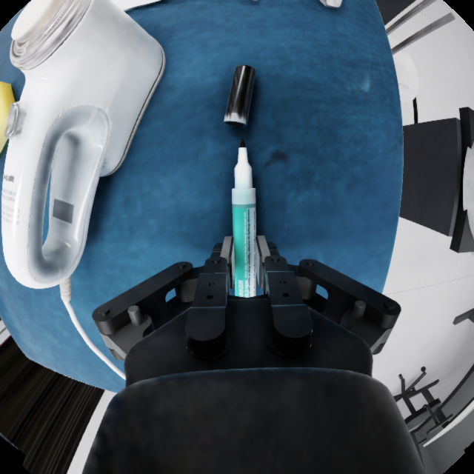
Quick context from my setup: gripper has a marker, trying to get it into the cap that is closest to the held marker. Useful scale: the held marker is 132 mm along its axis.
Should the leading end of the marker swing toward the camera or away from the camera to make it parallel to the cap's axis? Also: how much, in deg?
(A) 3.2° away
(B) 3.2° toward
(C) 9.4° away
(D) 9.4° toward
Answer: B

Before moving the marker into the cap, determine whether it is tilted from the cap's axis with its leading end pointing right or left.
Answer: left

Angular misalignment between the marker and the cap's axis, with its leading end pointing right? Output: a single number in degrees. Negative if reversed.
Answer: -10.7

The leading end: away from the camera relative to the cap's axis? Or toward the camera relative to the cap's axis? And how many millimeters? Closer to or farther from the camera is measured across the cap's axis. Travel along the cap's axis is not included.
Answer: Unclear from this view: probably between 9 mm toward and 5 mm away. A closer look or another angle would help.

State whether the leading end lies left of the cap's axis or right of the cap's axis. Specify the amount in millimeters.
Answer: right, 7 mm

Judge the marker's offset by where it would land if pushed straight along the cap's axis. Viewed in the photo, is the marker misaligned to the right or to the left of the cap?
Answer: Right

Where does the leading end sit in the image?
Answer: (242, 139)

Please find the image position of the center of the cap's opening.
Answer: (235, 124)

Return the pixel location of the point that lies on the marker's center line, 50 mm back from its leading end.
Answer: (244, 211)

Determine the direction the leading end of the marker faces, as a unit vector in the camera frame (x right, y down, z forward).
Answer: [-0.03, -0.97, -0.25]

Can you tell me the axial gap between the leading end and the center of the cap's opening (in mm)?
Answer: 10 mm

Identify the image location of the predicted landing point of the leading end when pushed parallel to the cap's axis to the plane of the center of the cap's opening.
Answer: (244, 125)
